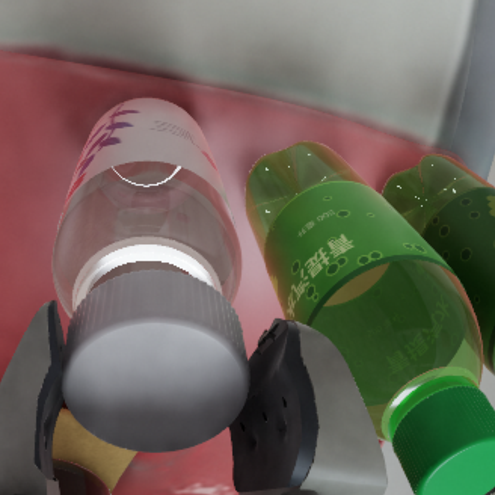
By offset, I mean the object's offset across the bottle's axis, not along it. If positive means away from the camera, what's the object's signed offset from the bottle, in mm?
-6.9 mm

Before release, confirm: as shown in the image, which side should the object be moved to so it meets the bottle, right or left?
Left

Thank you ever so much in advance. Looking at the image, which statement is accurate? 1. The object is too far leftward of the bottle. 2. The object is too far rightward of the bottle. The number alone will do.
2
